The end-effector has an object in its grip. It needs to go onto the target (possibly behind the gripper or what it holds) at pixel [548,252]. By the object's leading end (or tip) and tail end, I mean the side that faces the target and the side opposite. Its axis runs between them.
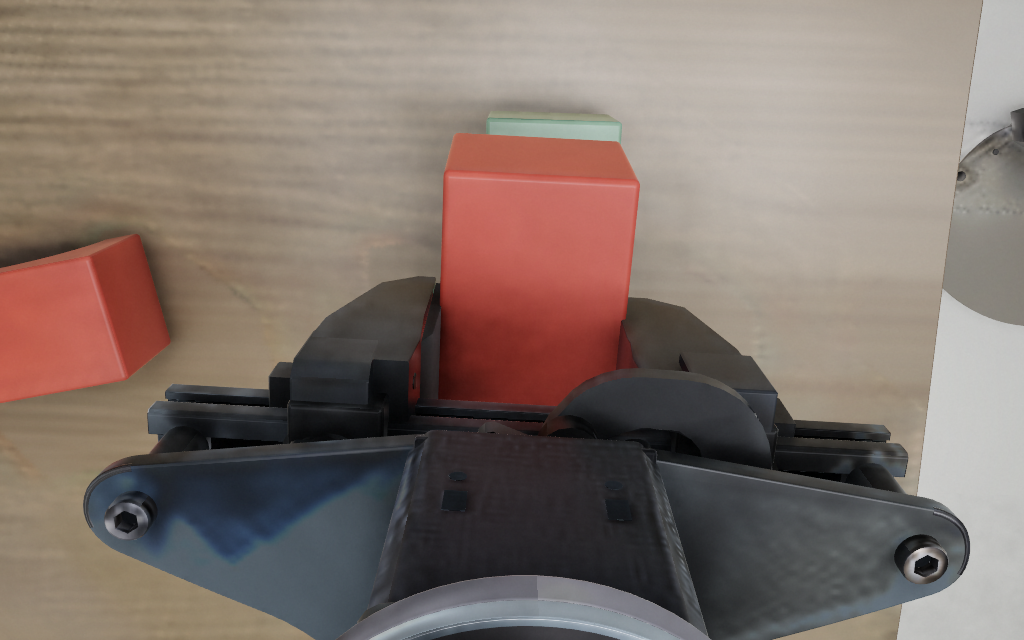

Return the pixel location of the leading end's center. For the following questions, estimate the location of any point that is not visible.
x=527, y=292
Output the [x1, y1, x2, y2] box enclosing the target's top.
[478, 115, 624, 378]
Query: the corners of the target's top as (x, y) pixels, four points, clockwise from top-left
x=485, y=115, x=624, y=120, x=608, y=378, x=478, y=374
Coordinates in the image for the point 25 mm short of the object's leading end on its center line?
x=529, y=345
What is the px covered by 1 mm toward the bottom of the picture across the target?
4.3
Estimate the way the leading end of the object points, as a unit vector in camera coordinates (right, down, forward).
[0.00, -0.38, 0.93]
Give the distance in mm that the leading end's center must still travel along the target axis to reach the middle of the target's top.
Unclear from nearly end-on: about 31 to 54 mm. A side view would help.
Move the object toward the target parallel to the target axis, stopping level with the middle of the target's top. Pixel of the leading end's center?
x=525, y=253
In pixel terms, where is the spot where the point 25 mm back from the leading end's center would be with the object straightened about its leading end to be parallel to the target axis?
x=528, y=328
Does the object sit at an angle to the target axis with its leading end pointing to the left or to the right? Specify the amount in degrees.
Left, 0.4°
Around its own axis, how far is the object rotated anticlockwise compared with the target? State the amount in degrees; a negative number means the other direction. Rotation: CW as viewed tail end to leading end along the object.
-1.3
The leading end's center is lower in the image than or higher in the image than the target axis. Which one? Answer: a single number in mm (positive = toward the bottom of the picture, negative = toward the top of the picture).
0.4
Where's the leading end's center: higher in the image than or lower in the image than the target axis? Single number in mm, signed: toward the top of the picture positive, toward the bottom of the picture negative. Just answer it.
-0.4
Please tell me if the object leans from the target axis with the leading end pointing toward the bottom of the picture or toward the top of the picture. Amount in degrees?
Up, 7.2°
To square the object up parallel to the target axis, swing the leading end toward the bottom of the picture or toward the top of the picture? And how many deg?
Down, 7.2°
